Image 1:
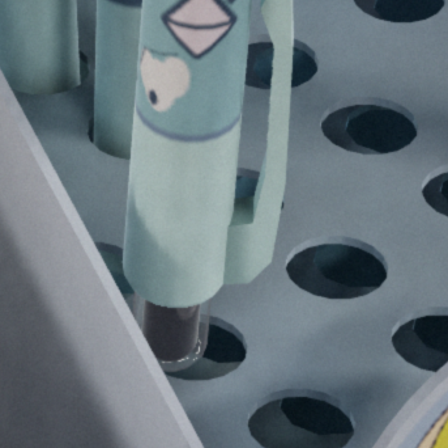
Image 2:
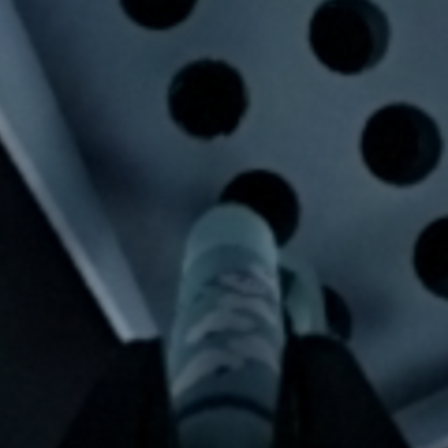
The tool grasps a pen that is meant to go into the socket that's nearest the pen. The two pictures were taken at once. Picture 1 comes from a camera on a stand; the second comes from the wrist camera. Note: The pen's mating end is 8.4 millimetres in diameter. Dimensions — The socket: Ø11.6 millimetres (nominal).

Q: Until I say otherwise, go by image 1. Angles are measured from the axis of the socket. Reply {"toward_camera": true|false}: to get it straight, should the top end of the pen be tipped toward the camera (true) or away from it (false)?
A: {"toward_camera": false}
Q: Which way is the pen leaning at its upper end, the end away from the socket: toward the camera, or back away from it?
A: Toward the camera
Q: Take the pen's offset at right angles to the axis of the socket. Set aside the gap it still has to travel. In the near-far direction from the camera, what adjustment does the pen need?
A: Move it farther from the camera.
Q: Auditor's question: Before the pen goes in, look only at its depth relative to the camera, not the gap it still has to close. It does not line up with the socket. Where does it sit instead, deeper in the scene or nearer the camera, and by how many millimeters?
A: Nearer the camera, 3.3 mm
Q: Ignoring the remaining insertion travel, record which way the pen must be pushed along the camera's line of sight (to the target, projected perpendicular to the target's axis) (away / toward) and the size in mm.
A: Away, 3.3 mm
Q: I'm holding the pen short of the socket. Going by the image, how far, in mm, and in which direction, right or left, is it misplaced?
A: 2.9 mm, left
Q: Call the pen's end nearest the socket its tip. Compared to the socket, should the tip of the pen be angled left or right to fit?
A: Right.
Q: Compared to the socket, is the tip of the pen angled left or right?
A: Left.
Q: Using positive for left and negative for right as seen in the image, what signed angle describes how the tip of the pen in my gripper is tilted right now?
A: 2°
